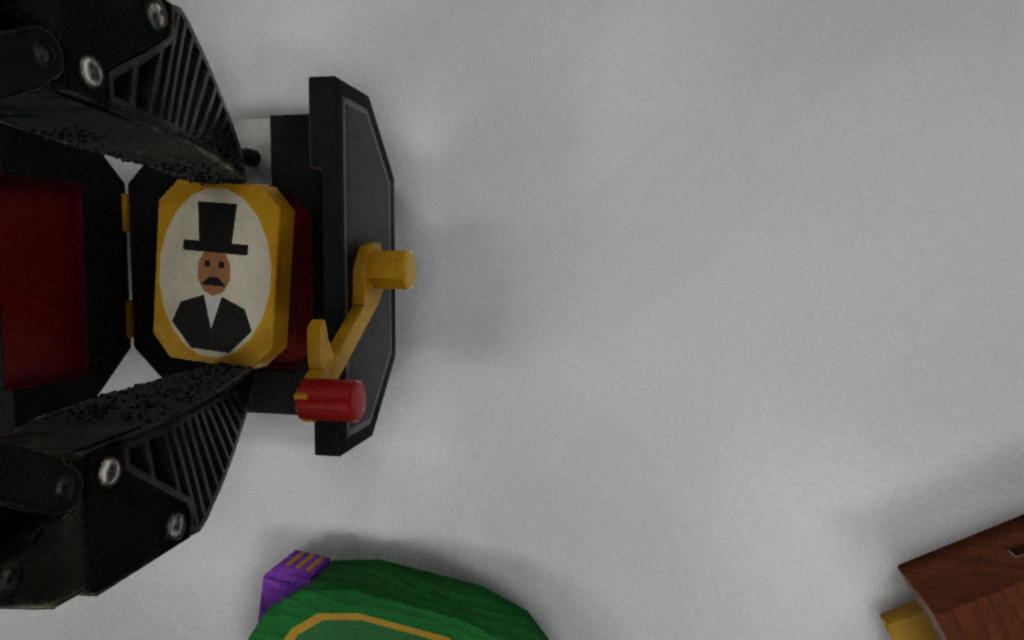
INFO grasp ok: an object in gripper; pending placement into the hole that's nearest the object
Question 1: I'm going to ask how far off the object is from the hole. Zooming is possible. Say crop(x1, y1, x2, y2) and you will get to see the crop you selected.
crop(110, 160, 440, 490)
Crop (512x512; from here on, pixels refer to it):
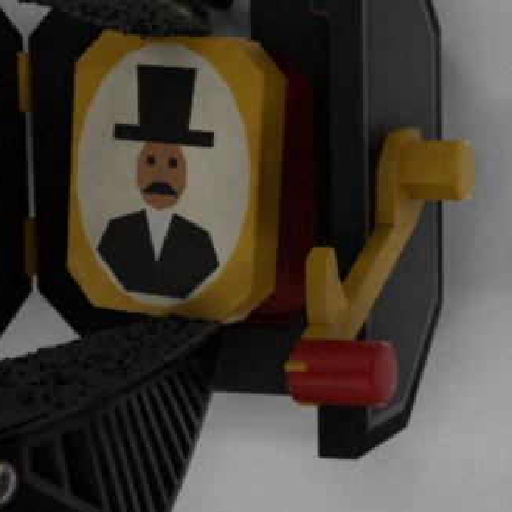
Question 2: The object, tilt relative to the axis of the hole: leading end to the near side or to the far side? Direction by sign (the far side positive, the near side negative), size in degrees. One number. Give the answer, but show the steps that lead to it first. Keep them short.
Leading end at (187, 175)
10 mm back along its center line: (149, 175)
If it were straight, that would be at (153, 176)
The difference has a component of 4.1 px to the far side
At about 5.34 px/mm, that's 4.1 / 5.34 = 0.8 mm
Its rear end leans asin(0.8 / 10) = 5° that way, so its leading end points to the near side
Final answer: -5
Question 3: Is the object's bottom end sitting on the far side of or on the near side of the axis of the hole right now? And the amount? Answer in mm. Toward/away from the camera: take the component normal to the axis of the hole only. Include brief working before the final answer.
Leading end at (187, 175), hole at (212, 188)
Gap along the axis ≈ 8.2 mm
Pushed straight in, it lands at (214, 175)
Its miss has a component of 2.6 px to the near side
Scale that way ≈ 4.94 px/mm
Offset = 2.6 / 4.94 = 0.5 mm
Final answer: 0.5 mm to the near side
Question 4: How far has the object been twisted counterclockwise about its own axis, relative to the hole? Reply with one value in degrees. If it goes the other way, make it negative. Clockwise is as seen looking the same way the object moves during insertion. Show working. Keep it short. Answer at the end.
Across its leading end, its midline runs from (180, 310) to (195, 38)
Matched to the hole, that would run from (190, 311) to (185, 38)
So it's rolled about 5° clockwise
Final answer: -5
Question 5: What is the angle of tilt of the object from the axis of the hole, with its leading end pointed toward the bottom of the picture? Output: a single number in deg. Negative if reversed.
+1
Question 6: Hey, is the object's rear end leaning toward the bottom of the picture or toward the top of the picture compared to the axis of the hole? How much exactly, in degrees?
1° up
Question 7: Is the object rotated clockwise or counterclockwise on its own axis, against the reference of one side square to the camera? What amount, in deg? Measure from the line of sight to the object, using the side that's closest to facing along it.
5° clockwise
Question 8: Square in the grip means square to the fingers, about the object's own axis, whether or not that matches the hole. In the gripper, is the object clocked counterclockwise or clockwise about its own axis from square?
Clockwise
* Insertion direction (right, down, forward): [0.20, -0.08, 0.98]
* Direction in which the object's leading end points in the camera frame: [0.28, -0.06, 0.96]
